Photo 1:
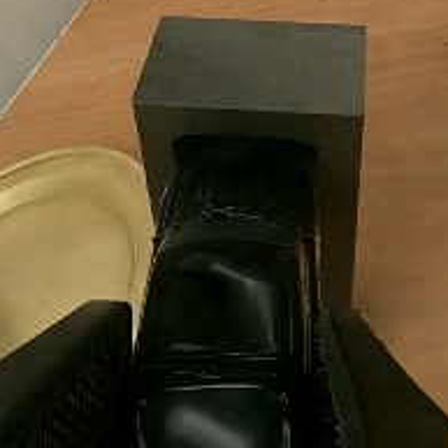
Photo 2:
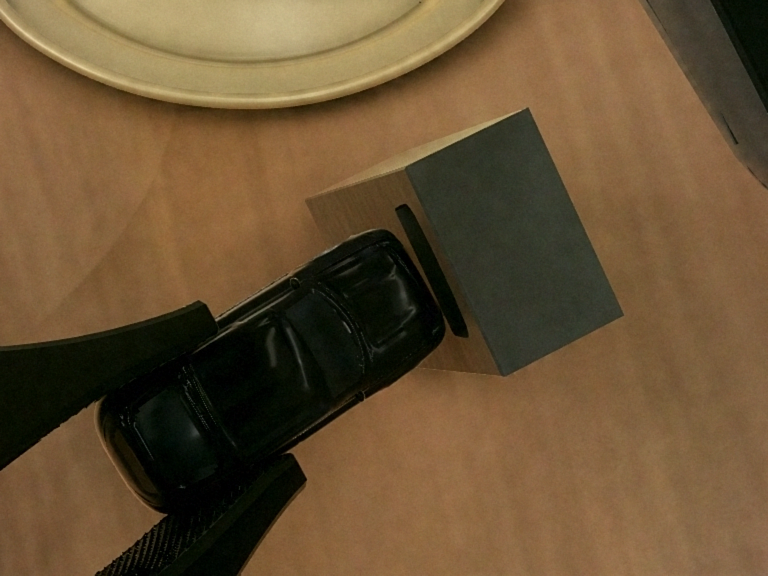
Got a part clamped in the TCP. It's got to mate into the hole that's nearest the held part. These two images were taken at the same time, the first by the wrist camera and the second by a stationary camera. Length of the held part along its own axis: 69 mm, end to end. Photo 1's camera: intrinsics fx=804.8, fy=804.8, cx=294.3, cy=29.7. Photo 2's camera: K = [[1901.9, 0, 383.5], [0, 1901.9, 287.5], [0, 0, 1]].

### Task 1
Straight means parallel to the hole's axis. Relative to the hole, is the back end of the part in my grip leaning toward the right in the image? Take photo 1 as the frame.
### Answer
Yes
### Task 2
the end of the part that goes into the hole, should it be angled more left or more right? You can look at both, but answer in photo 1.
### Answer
right
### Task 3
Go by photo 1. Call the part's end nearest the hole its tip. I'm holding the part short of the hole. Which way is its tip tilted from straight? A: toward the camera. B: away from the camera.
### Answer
B
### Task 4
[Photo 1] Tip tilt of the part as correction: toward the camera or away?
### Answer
As correction, the tip should be tilted 5° toward the camera.
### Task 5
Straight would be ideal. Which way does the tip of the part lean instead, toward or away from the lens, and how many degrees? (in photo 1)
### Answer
Away from the lens, 5°
